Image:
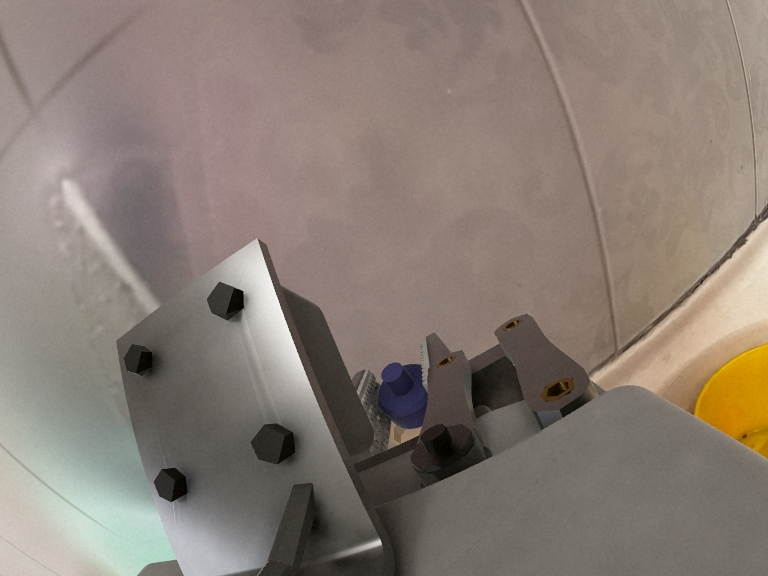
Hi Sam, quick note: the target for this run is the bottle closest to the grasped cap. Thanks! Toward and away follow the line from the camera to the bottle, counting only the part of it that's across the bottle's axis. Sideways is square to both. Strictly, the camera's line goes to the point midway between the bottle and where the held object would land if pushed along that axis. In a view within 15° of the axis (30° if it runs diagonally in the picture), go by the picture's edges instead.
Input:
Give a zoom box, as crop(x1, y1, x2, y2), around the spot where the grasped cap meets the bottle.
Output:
crop(380, 350, 500, 470)
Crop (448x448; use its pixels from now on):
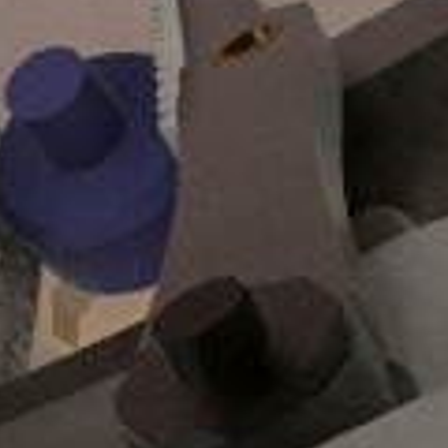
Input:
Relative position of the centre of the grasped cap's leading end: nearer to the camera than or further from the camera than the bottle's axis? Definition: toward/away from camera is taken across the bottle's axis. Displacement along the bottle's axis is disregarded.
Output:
further
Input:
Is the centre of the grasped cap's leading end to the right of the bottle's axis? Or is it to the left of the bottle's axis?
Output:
right
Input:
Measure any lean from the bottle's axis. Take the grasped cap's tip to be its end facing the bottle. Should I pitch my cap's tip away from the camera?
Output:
No.
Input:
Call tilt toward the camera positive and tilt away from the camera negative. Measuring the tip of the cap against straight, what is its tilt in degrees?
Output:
-4°
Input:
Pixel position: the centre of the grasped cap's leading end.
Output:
(135, 195)
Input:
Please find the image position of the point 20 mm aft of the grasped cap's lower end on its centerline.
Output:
(53, 93)
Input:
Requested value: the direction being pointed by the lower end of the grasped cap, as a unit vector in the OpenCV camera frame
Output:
[0.47, 0.71, 0.53]
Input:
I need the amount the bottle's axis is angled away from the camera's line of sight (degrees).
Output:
43°
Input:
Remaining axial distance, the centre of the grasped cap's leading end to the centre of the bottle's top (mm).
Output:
9 mm
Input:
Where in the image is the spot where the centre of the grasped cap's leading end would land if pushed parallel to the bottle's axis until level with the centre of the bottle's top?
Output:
(166, 238)
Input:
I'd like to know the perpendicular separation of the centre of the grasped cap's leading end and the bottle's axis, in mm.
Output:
9 mm
